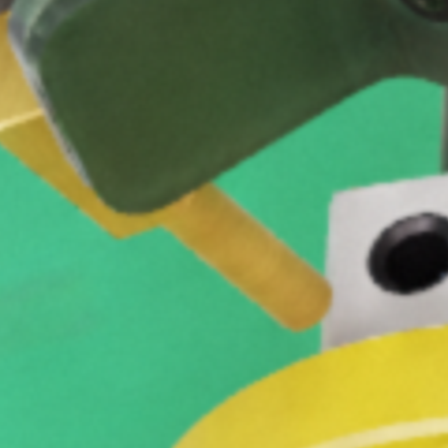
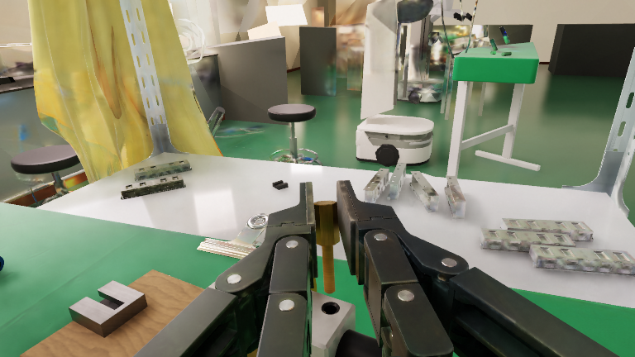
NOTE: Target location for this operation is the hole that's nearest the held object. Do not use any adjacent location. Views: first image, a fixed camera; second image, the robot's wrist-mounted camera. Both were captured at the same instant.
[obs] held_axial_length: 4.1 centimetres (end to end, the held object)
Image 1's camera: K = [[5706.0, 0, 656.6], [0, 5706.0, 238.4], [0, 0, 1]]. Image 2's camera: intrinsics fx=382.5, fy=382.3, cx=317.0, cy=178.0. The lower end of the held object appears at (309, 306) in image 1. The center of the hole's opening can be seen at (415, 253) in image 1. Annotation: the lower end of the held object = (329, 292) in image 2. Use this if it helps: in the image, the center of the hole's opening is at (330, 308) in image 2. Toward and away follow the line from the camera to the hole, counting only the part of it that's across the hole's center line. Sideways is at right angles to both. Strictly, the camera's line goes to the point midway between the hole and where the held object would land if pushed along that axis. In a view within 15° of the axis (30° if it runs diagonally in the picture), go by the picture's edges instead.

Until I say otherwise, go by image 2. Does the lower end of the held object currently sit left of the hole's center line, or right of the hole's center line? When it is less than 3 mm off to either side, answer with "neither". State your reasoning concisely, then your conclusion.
Lower end at (329, 292), hole at (330, 308)
Gap along the axis ≈ 1.0 mm
Pushed straight in, it lands at (329, 294)
Its miss has a component of 0.3 px left
Scale that way ≈ 2.28 px/mm
Offset = 0.3 / 2.28 = 0.1 mm
Answer: neither

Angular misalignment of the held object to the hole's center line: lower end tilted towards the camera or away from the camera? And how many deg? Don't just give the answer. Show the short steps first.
Lower end at (329, 292)
30 mm back along its center line: (326, 227)
If it were straight, that would be at (328, 234)
The difference has a component of 9.0 px away from the camera
At about 1.16 px/mm, that's 9.0 / 1.16 = 7.8 mm
Its back end leans asin(7.8 / 30) = 15° that way, so its lower end points towards the camera
Answer: 15° towards

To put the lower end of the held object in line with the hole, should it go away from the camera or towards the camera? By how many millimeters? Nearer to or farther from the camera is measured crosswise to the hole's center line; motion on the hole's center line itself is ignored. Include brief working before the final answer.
Image 2: lower end at (329, 292), hole at (330, 308)
Image 1: lower end at (309, 306), hole at (415, 253)
Let g be the gap along the axis, d the offset away from image 2's camera, and s the offset to the right in image 2
s ≈ -0.1 mm
In image 2 it looks 6.8 mm out along the axis: 0.76 g + 0.65 d = 6.8
In image 1 it looks -9.2 mm across the axis (right is positive): -1.0 d - 0.09 s = -9.2
Solving: g = 1.1 mm, d = 9.2 mm
Answer: 9.2 mm towards
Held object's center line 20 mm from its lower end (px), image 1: (172, 191)
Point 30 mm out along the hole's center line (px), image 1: (294, 8)
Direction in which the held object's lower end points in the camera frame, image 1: [0.47, 0.44, 0.77]
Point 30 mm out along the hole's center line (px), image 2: (329, 247)
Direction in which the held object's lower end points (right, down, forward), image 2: [0.05, 0.99, 0.12]
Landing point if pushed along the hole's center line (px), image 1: (314, 314)

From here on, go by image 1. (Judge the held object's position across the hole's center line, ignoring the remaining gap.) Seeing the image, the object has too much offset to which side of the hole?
The left
